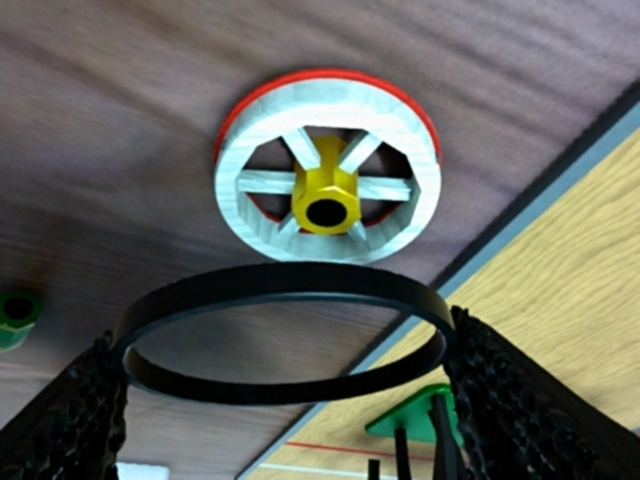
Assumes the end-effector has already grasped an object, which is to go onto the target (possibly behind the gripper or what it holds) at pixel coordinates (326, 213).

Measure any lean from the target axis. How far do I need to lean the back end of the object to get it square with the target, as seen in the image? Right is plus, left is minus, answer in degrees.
-5.4°
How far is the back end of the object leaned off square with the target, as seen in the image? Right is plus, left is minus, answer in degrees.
5.4°
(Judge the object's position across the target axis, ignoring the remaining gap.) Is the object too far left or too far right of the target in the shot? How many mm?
Left, 8.2 mm
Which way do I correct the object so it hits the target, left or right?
right
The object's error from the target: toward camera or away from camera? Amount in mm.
Away from camera, 1.7 mm.
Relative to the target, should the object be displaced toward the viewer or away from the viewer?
Toward the viewer
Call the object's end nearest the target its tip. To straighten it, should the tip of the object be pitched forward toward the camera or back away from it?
The tip should be pitched back away from the camera.
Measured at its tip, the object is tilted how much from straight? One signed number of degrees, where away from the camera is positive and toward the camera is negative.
-6.4°
